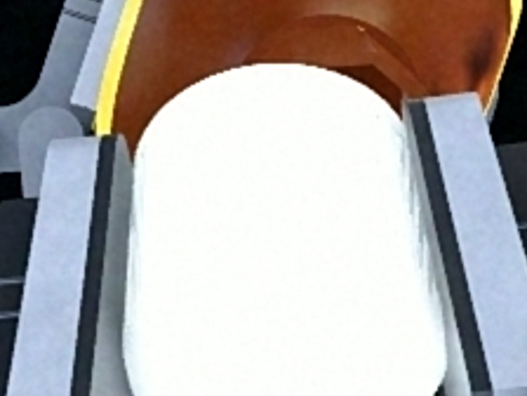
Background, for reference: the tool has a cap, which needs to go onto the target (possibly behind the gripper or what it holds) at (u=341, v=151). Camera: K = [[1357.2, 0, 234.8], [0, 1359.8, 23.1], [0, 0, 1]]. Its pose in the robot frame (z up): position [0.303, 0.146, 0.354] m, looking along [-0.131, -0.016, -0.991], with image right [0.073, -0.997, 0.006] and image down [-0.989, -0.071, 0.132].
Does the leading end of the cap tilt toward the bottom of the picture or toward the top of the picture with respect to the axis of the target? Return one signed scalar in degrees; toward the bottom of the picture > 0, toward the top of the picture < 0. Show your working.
Leading end at [274, 176]
20 mm back along its center line: [284, 322]
If it were straight, that would be at [282, 232]
The difference has a component of 98.0 px toward the bottom of the picture
At about 10.82 px/mm, that's 98.0 / 10.82 = 9.1 mm
Its tail end leans asin(9.1 / 20) = 27° that way, so its leading end points toward the top of the picture
So: -27
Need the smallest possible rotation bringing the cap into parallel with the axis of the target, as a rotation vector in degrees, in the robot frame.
[-3, 27, 0]
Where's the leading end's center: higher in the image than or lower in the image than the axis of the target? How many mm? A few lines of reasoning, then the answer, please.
Leading end at [274, 176], target at [341, 151]
Gap along the axis ≈ 10.7 mm
Pushed straight on, it lands at [270, 153]
Its miss has a component of 1.5 px toward the bottom of the picture
Scale that way ≈ 8.86 px/mm
Offset = 1.5 / 8.86 = 0.2 mm
So: 0.2 mm lower
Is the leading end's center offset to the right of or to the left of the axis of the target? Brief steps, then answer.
Leading end at [274, 176], target at [341, 151]
Gap along the axis ≈ 10.7 mm
Pushed straight on, it lands at [270, 153]
Its miss has a component of 70.4 px to the left
Scale that way ≈ 9.03 px/mm
Offset = 70.4 / 9.03 = 7.8 mm
So: left
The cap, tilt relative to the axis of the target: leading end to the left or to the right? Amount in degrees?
1° left
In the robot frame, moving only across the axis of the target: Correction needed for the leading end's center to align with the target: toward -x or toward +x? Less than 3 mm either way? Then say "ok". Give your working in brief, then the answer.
Move to the right ≈ 7.8 mm, along [0.07, -1.00, 0.00]
Move toward the bottom of the picture ≈ -0.2 mm, along [-1.00, -0.07, 0.00]
x: 7.8 × 0.07 + -0.2 × -1.0 = 0.7 mm
So: ok
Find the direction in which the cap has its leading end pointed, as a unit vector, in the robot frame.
[0.45, 0.05, -0.89]
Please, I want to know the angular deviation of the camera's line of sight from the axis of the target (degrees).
14
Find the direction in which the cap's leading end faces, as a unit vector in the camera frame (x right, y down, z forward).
[-0.02, -0.57, 0.82]
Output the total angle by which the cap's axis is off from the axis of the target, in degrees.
27
